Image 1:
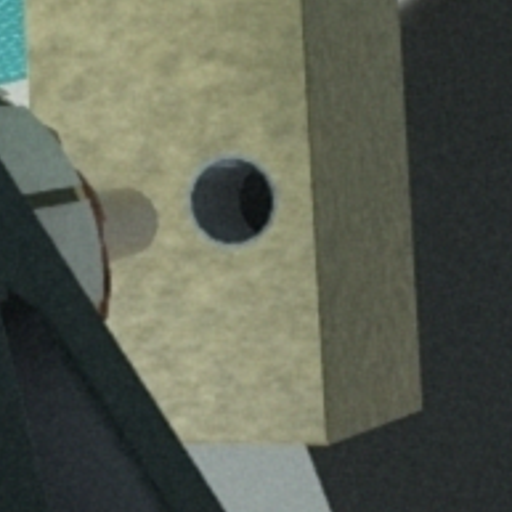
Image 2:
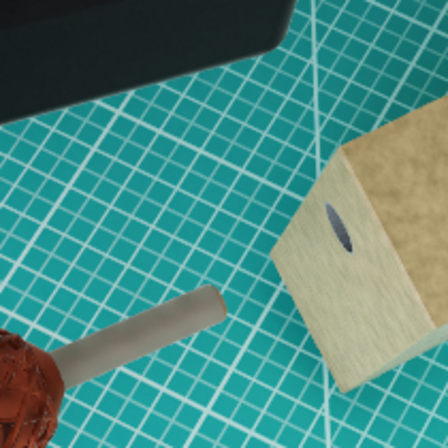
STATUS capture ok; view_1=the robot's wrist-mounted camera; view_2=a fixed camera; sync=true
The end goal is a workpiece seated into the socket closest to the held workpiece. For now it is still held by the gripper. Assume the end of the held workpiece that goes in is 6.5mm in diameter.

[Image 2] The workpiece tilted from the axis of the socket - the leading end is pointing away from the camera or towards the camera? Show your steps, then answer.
If it were straight, the workpiece would be seen about 82° from end-on
It's seen about 78° from end-on
Its tail end leans 82 - 78 = 4° towards the camera, so its leading end points away from the camera
Answer: away
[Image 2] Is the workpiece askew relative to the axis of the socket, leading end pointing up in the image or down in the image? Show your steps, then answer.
Leading end at (220,300)
30 mm back along its center line: (47,375)
If it were straight, that would be at (50,384)
The difference has a component of 9.5 px up in the image
At about 6.37 px/mm, that's 9.5 / 6.37 = 1.5 mm
Its tail end leans asin(1.5 / 30) = 3° that way, so its leading end points down in the image
Answer: down
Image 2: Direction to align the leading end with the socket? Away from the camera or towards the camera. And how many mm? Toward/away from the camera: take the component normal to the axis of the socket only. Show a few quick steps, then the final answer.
Image 2: leading end at (220,300), socket at (339,228)
Image 1: leading end at (128,220), socket at (231,201)
Let g be the gap along the axis, d the offset away from image 2's camera, and s the offset downward in image 2
s ≈ 1.9 mm
In image 2 it looks 22.3 mm out along the axis: 0.98 g + 0.21 d = 22.3
In image 1 it looks 1.6 mm across the axis (down is positive): -1.0 d - 0.07 s = 1.6
Solving: g = 23.1 mm, d = -1.7 mm
Answer: away, 1.7 mm
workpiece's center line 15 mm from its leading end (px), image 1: (70,234)
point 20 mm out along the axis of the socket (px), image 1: (160,202)
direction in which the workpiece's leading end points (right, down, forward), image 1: [0.48, -0.07, 0.88]
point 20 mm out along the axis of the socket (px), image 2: (231,281)
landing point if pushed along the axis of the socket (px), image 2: (346,237)
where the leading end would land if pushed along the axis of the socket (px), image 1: (213,217)
